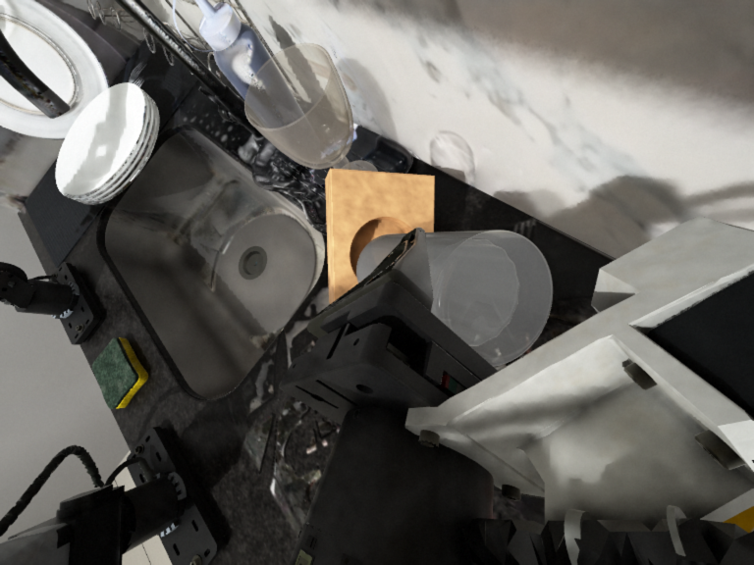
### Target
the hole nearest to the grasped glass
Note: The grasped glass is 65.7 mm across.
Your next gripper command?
Shift the grasped glass 13 mm up in the image and 3 mm towards the camera. Then push it straight in.
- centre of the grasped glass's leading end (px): (391, 270)
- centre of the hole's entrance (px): (386, 255)
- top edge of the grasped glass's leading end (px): (396, 234)
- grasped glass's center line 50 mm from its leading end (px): (413, 276)
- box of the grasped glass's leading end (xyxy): [356, 234, 423, 305]
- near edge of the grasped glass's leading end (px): (356, 265)
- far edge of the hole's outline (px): (420, 260)
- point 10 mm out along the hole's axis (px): (390, 255)
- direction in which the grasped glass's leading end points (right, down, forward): [-0.28, -0.14, 0.95]

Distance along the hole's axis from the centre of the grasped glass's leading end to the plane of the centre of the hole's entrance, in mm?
Unclear at this size: roughly 4 to 32 mm. A closer look would help.
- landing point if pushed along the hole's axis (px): (387, 269)
